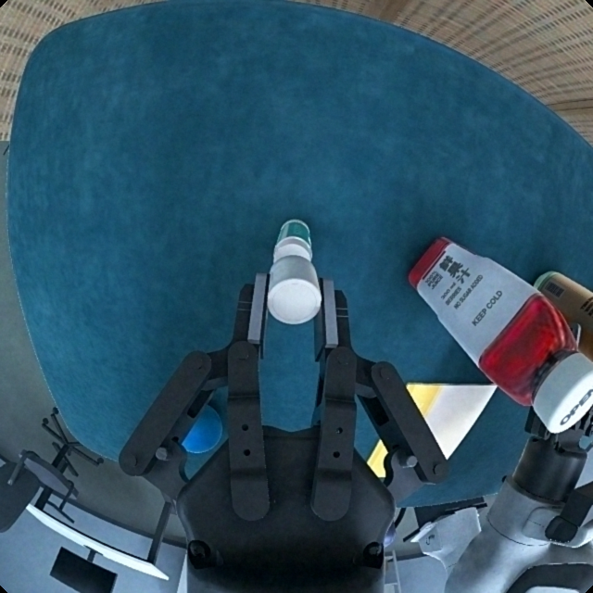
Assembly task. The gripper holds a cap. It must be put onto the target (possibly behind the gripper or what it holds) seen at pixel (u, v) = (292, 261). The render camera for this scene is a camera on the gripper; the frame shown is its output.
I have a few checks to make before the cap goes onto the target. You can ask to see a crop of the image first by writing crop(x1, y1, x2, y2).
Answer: crop(230, 220, 330, 320)
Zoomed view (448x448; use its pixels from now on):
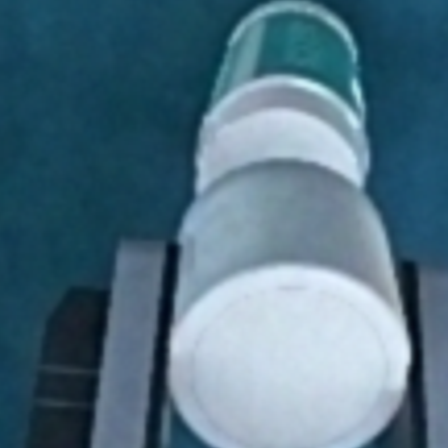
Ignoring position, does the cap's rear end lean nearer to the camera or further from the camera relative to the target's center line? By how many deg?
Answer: Further, 8°
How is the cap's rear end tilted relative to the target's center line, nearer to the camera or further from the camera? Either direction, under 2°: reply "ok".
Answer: Further
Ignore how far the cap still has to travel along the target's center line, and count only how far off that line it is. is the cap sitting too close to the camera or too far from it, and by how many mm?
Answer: too far from the camera, 2.4 mm
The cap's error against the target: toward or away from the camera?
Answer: Away
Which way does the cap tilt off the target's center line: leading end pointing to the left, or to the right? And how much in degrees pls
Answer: Left, 4°
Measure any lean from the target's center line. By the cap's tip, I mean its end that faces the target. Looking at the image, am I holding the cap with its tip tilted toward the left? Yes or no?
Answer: Yes
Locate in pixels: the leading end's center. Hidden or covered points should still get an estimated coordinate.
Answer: (281, 253)
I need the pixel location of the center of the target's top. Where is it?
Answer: (279, 189)
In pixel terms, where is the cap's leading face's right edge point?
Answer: (385, 260)
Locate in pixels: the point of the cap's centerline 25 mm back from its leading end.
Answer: (289, 368)
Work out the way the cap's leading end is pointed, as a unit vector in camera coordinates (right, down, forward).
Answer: [-0.04, -0.53, 0.84]
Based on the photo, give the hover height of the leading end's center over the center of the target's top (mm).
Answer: 17.7 mm
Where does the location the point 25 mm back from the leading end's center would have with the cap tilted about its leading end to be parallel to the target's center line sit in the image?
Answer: (273, 338)
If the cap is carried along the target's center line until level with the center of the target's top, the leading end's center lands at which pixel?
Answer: (285, 207)
